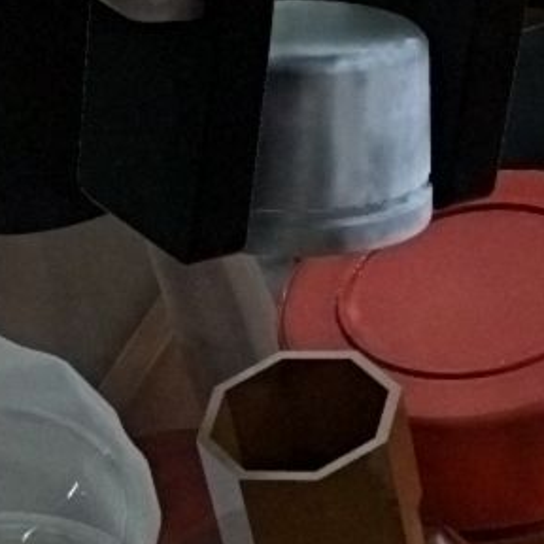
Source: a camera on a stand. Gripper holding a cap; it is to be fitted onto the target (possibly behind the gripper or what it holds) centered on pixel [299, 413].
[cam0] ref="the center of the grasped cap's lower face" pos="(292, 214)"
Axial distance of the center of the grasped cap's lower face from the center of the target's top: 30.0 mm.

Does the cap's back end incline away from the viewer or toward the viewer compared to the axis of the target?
away
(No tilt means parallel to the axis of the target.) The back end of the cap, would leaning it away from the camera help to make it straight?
No
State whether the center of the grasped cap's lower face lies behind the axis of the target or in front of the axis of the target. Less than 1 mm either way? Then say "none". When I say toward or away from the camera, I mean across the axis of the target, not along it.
in front
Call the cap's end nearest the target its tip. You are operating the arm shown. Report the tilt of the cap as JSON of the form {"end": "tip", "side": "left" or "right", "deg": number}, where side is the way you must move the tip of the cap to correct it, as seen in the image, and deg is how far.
{"end": "tip", "side": "right", "deg": 13.0}
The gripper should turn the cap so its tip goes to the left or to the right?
So the tip goes to the right.
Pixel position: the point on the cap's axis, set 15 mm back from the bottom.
(296, 76)
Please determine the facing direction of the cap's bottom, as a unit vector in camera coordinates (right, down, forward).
[0.01, 0.90, 0.44]
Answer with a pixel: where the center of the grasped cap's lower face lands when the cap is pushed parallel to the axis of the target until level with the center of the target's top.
(337, 425)
